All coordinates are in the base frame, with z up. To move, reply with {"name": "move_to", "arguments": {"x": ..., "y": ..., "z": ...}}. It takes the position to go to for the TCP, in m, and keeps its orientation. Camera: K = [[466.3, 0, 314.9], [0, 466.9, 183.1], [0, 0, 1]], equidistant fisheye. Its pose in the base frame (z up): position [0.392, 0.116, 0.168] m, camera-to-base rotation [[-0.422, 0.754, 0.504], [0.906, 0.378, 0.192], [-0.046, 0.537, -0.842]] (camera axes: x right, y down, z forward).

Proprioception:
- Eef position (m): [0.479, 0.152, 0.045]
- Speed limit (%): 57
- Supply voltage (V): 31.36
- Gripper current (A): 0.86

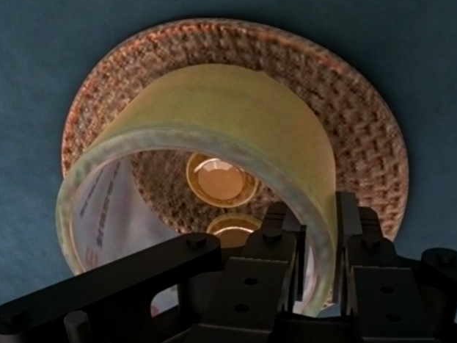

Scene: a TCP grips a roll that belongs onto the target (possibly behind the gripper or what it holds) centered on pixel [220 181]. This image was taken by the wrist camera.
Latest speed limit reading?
57%
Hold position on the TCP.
{"name": "move_to", "arguments": {"x": 0.479, "y": 0.152, "z": 0.045}}
